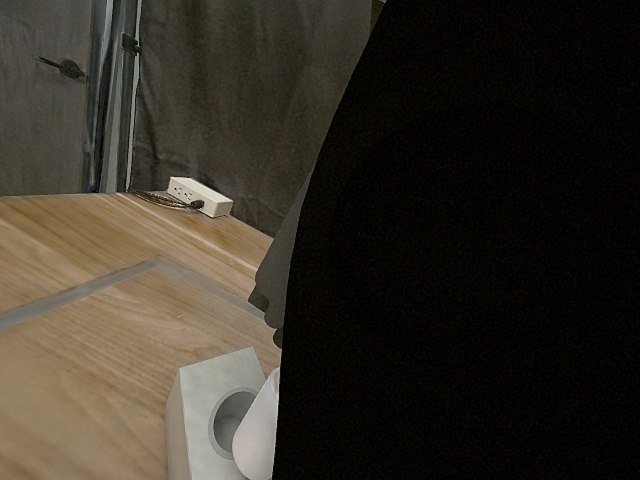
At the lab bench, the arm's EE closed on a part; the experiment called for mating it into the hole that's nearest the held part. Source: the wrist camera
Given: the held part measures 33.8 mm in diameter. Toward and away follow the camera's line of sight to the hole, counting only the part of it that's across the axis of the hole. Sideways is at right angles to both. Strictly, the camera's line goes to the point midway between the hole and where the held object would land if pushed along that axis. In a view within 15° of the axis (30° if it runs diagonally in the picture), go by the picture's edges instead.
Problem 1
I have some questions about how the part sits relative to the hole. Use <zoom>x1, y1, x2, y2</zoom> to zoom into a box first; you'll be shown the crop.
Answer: <zoom>170, 330, 320, 480</zoom>
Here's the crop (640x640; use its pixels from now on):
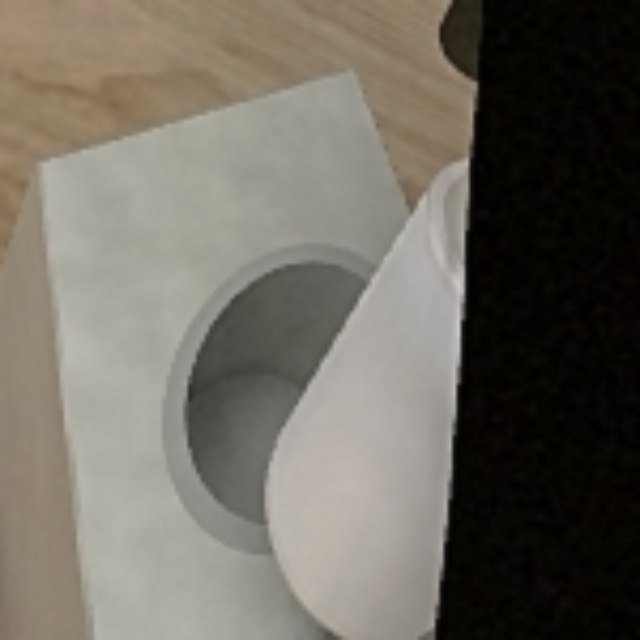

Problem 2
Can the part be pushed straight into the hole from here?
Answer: Not yet. Swing the part's upper end 22.1° to the near side, pivoting on its lower end. Move the part 19.3 mm left and 10.4 mm to the far side. Then guide it straight in.
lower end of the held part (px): (370, 505)
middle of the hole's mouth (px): (301, 379)
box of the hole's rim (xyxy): [185, 262, 403, 525]
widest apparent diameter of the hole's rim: 270 px
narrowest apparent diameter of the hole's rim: 210 px
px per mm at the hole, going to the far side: 7.4
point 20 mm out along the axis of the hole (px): (339, 311)
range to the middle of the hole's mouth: 19.9 cm
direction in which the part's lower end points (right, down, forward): [-0.52, 0.85, -0.05]
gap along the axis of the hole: 9.7 mm
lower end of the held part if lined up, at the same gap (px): (319, 346)
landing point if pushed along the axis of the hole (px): (348, 537)
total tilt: 22.1°
